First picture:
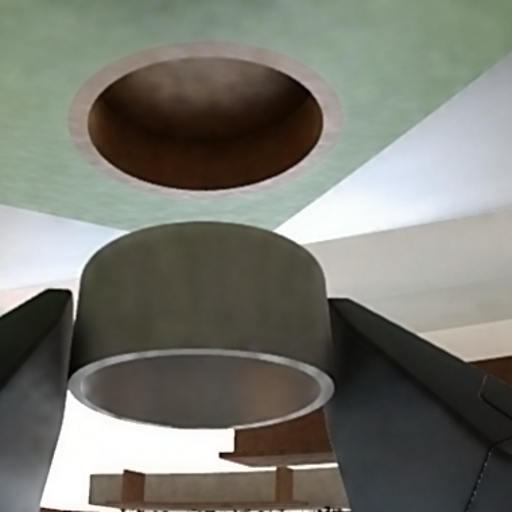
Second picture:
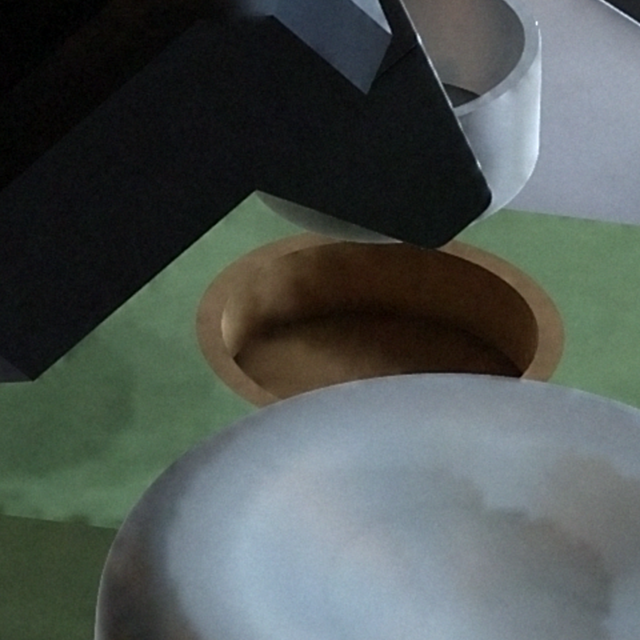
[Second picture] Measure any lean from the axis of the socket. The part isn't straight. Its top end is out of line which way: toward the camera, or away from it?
toward
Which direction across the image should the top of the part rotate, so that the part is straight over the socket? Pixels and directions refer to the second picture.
Right
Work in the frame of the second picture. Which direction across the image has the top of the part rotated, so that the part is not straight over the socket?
Left
